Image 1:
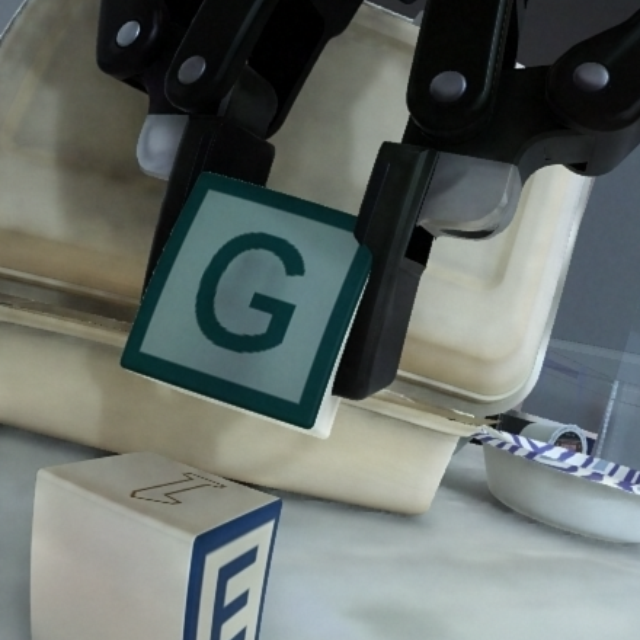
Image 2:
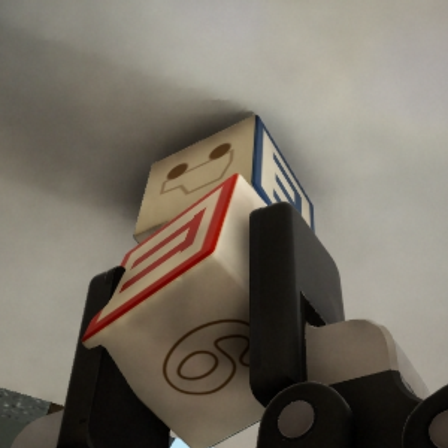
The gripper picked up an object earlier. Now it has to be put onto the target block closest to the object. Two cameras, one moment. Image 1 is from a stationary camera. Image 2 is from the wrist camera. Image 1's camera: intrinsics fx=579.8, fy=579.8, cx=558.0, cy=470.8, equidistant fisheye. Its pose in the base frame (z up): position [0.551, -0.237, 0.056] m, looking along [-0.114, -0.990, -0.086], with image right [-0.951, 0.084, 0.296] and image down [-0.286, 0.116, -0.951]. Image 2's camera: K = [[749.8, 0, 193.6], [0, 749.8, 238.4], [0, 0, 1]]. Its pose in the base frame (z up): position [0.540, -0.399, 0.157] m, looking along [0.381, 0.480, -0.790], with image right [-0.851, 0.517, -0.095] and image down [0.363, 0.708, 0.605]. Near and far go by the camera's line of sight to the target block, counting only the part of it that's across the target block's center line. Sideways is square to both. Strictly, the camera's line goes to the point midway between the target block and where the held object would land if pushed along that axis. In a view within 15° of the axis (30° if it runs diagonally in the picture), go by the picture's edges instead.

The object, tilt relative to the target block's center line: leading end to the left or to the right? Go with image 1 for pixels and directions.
Left

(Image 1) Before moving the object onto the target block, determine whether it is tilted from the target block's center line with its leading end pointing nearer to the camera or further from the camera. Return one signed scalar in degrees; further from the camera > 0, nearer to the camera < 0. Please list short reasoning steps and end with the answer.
If it were straight, the object would be seen about 82° from end-on
It's seen about 91° from end-on
Its rear end leans 91 - 82 = 9° further from the camera, so its leading end points nearer to the camera
Answer: -9

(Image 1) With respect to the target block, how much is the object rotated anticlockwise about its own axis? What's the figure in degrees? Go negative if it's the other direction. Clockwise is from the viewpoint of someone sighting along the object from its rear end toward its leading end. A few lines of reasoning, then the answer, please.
Across its leading end, its midline runs from x=152, y=380 to x=321, y=437
Matched to the target block, that would run from x=160, y=383 to x=317, y=435
So it's rolled about 12° anticlockwise
Answer: 12

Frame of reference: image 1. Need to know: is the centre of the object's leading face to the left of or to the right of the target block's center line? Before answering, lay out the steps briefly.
Leading end at x=233, y=408, target block at x=165, y=484
Gap along the axis ≈ 13.1 mm
Pushed straight on, it lands at x=216, y=488
Its miss has a component of 50.4 px to the right
Scale that way ≈ 6.14 px/mm
Offset = 50.4 / 6.14 = 8.2 mm
Answer: Right

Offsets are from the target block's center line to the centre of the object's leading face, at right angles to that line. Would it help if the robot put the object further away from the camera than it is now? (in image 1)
No

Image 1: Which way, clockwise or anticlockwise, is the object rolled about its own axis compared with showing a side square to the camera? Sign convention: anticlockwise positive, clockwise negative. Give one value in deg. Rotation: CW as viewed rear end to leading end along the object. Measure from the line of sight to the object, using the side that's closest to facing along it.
-14

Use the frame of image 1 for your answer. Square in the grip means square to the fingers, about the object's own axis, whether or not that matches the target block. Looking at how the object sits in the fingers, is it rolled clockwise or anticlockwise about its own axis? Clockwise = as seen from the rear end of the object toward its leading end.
Anticlockwise
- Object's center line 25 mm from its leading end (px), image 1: x=289, y=259
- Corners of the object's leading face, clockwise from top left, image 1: x=115, y=366, x=312, y=432, x=327, y=440, x=180, y=391
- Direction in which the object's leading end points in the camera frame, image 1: [-0.28, 0.96, -0.08]
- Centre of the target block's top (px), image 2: x=225, y=260
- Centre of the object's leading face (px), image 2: x=229, y=268
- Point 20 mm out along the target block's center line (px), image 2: x=219, y=325
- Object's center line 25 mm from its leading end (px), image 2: x=208, y=344
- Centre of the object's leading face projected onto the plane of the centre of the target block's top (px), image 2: x=232, y=228
